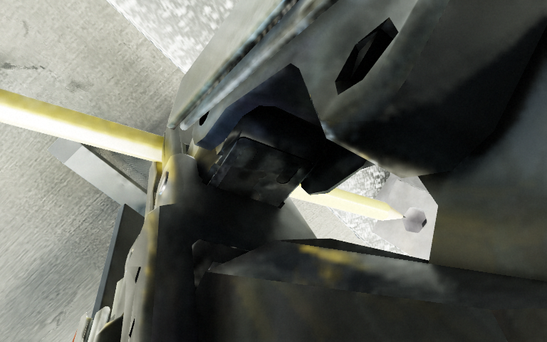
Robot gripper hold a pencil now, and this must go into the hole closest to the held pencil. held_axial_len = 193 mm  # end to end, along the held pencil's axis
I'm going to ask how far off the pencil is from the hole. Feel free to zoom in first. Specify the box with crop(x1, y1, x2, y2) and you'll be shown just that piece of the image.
crop(360, 160, 460, 260)
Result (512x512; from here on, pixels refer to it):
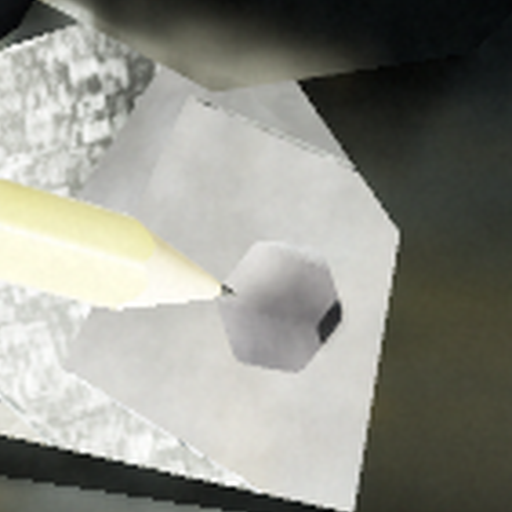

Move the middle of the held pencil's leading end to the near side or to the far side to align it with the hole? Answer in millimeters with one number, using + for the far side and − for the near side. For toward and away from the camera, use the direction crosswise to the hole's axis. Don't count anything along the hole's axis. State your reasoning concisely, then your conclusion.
Leading end at (236, 295), hole at (278, 305)
Gap along the axis ≈ 1.6 mm
Pushed straight in, it lands at (246, 298)
Its miss has a component of 32.7 px to the far side
Scale that way ≈ 10.59 px/mm
Offset = 32.7 / 10.59 = 3.1 mm
So: -3.1

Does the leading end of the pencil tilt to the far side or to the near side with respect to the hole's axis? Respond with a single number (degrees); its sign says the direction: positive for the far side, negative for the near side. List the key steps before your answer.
If it were straight, the pencil would be seen about 33° from end-on
It's seen about 40° from end-on
Its back end leans 40 - 33 = 7° to the far side, so its leading end points to the near side
So: -7

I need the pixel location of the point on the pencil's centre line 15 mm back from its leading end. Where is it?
(116, 261)

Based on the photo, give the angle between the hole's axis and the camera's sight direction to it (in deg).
32

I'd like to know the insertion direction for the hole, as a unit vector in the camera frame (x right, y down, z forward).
[0.75, 0.24, 0.61]

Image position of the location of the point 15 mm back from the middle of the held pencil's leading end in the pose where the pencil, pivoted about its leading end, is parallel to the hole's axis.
(134, 263)

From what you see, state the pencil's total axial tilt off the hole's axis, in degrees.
7
